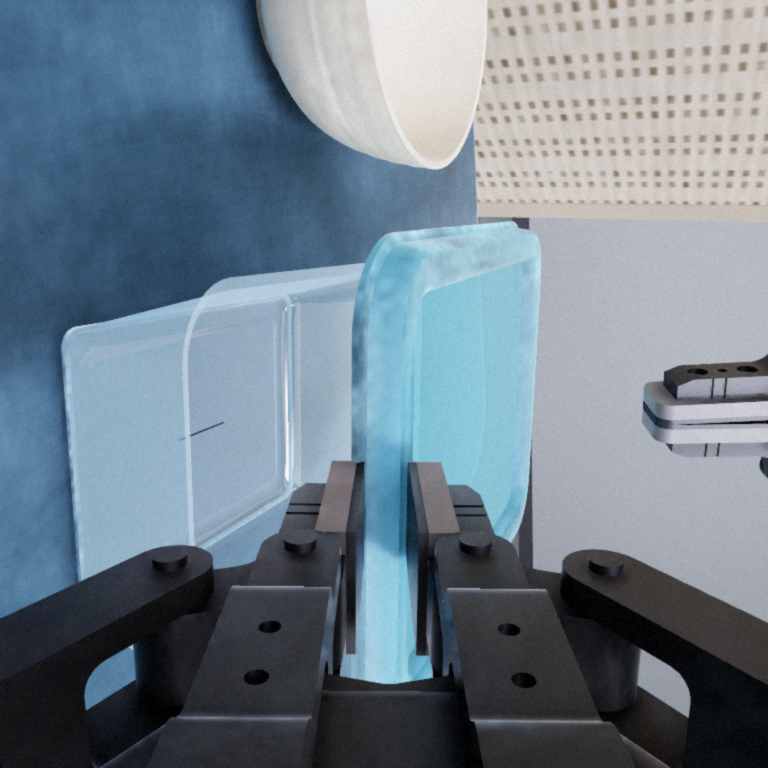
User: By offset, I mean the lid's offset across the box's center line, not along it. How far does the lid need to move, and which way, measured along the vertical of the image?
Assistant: 11.8 mm toward the bottom

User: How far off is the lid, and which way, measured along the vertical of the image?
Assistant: 11.8 mm toward the top

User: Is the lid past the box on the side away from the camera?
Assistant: Yes
